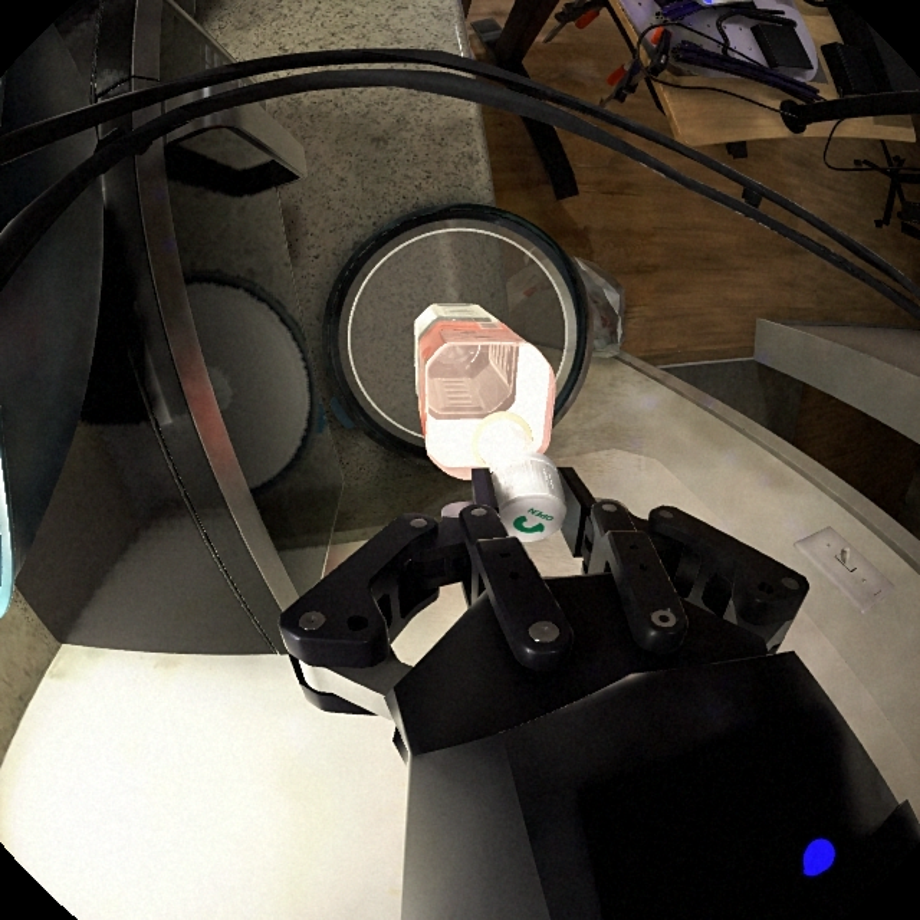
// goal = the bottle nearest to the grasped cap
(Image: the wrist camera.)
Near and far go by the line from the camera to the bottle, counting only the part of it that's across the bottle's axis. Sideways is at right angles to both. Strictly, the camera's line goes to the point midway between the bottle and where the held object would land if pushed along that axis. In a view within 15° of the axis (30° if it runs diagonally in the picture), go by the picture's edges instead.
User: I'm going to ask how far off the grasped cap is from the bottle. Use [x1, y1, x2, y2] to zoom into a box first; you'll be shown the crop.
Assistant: [430, 390, 580, 540]
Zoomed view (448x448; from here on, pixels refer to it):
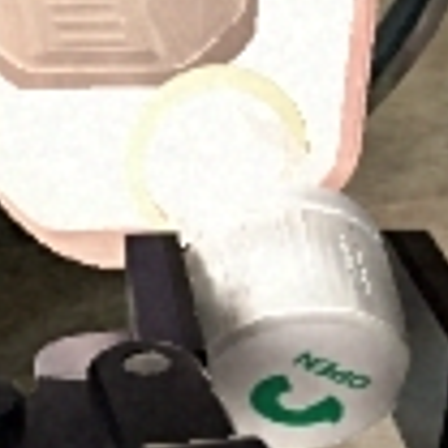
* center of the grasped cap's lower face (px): (271, 262)
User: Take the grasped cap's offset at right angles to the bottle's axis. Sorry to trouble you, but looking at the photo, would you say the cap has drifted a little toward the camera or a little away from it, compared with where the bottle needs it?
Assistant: toward
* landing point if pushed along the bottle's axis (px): (240, 198)
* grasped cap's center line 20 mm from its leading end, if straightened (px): (308, 339)
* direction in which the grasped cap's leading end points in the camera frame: [-0.03, -0.68, 0.73]
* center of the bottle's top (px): (247, 213)
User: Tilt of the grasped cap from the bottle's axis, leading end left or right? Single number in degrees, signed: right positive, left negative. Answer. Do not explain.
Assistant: +11
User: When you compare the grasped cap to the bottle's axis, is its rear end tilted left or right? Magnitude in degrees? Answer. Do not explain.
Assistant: left, 11 deg
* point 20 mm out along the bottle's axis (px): (278, 278)
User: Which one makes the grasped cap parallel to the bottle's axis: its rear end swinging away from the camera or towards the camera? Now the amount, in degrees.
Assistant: towards, 12 deg
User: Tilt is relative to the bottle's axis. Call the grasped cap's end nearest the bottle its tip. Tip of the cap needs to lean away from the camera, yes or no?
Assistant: Yes
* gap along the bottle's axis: 20 mm
